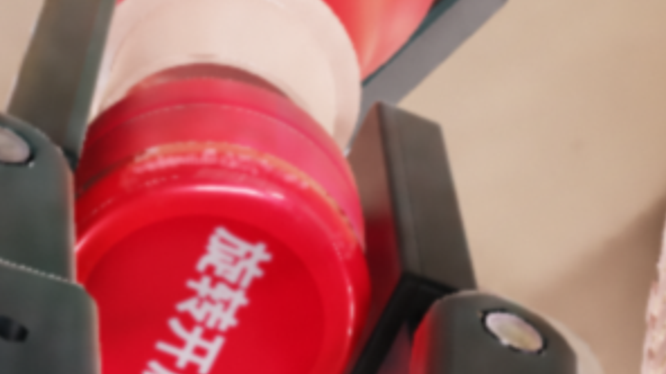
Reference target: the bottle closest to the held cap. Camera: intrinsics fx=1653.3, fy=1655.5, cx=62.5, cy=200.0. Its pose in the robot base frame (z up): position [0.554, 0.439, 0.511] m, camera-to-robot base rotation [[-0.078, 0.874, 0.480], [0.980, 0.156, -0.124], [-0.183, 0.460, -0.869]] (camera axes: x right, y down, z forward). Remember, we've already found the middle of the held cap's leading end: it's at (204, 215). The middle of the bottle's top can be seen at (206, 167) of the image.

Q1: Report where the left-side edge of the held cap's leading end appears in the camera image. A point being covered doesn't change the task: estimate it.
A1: (53, 186)
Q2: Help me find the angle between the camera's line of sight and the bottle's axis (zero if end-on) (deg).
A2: 27 deg
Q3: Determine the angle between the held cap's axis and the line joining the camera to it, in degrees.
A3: 27 deg
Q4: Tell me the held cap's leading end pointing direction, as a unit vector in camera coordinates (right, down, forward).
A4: [0.09, -0.45, 0.89]
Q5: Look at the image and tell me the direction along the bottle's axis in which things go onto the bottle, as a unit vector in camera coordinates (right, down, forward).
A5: [0.18, -0.46, 0.87]
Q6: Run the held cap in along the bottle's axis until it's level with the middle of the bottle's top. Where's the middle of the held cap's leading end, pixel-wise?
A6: (214, 172)
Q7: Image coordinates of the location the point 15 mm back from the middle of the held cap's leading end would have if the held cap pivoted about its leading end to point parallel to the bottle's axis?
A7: (184, 299)
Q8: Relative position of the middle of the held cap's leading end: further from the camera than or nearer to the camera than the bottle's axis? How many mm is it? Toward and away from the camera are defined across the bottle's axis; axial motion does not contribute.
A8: 0 mm
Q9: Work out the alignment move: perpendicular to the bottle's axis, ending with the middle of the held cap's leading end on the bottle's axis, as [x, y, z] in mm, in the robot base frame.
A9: [-0.4, -0.8, 0.0]
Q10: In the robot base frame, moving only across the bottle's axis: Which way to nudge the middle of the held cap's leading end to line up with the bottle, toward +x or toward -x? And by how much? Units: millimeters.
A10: 0 mm
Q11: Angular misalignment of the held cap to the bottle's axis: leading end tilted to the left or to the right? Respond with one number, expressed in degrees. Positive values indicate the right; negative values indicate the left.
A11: -5
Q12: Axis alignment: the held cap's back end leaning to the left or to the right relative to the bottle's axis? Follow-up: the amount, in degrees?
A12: right, 5 deg
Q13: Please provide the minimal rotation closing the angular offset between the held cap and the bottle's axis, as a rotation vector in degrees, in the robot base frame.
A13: [5, 1, 0]
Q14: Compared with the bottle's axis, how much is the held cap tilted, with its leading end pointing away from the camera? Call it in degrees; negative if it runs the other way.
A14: 2
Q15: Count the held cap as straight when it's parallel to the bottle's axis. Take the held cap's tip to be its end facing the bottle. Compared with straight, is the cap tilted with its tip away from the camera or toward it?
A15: It's tilted with its tip away from the camera.
